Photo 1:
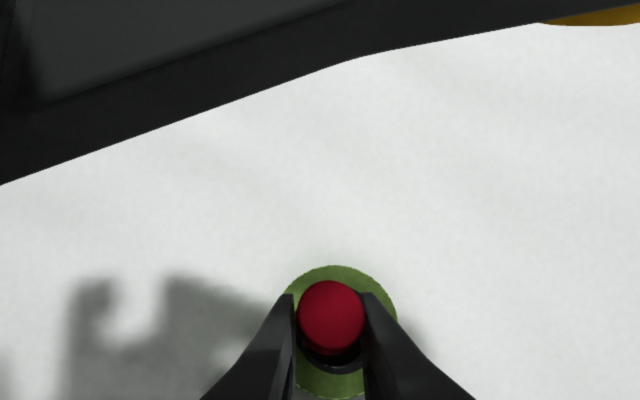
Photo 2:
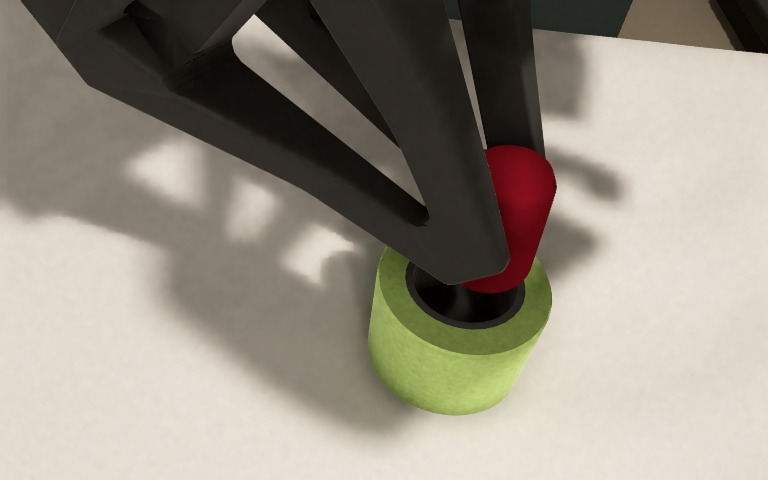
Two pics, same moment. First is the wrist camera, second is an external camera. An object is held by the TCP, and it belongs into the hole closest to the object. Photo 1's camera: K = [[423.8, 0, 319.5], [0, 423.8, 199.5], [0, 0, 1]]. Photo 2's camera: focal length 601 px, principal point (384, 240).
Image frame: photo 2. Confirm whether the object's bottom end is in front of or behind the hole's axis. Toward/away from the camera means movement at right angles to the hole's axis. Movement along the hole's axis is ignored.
Behind
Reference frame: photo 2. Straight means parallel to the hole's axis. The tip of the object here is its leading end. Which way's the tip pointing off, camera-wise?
Away from the camera.
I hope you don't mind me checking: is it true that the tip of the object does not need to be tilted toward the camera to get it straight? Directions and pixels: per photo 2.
No
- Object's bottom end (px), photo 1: (327, 320)
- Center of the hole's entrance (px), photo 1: (335, 328)
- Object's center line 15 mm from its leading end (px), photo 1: (334, 317)
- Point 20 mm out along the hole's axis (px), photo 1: (342, 324)
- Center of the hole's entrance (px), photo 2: (465, 279)
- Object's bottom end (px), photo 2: (485, 259)
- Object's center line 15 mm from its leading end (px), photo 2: (499, 207)
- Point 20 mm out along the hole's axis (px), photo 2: (487, 211)
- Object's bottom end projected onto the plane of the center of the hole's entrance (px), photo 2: (479, 276)
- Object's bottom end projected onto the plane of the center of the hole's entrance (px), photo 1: (326, 321)
